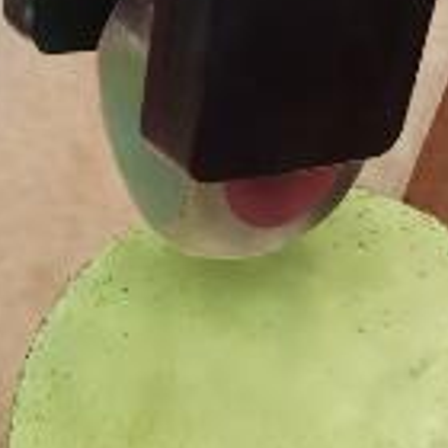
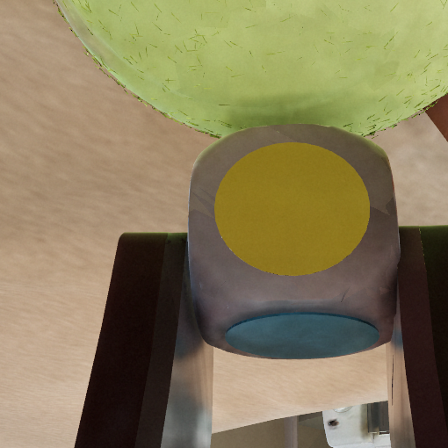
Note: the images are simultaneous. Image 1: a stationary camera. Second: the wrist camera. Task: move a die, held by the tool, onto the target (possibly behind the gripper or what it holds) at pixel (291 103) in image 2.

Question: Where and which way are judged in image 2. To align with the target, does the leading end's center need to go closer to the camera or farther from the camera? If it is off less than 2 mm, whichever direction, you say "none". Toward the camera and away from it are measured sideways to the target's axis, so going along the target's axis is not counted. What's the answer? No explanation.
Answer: Closer
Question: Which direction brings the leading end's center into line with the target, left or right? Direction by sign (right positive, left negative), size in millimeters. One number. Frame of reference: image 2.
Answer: -0.2
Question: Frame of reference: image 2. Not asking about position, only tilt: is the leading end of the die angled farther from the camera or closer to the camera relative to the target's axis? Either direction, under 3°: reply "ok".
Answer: ok
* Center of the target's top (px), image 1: (267, 235)
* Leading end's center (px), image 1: (232, 197)
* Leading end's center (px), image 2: (293, 167)
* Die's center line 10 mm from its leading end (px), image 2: (294, 250)
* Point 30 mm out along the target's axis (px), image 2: (294, 371)
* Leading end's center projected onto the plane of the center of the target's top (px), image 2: (293, 122)
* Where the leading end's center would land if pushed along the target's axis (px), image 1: (235, 249)
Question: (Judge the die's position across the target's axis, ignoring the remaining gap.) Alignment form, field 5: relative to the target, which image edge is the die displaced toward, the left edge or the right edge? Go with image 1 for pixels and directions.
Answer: Left edge
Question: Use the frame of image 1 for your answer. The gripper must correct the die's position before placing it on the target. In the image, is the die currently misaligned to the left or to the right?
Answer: To the left
